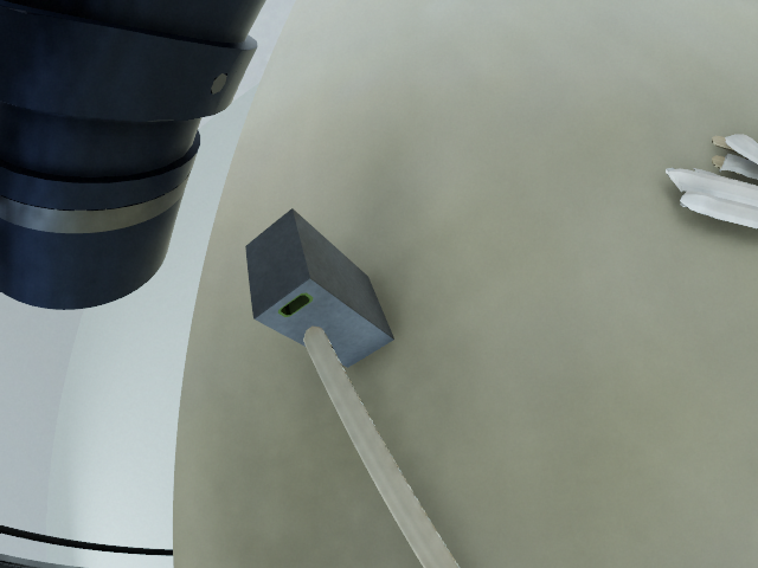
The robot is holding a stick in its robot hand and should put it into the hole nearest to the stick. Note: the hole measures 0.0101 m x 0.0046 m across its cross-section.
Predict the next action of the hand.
Swing the stick's back end 9 degrees to the left, pivoting on its leading end. Twist it 6 degrees anticlockwise, as seen from its back end. Move the stick 3 mm to the left. Then push it straight in.
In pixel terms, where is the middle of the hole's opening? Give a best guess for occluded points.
(295, 305)
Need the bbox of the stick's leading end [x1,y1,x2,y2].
[302, 323, 318, 334]
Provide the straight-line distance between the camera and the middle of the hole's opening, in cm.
12.0 cm
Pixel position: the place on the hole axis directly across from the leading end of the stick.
(301, 332)
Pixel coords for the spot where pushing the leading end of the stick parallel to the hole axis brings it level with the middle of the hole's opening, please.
(303, 302)
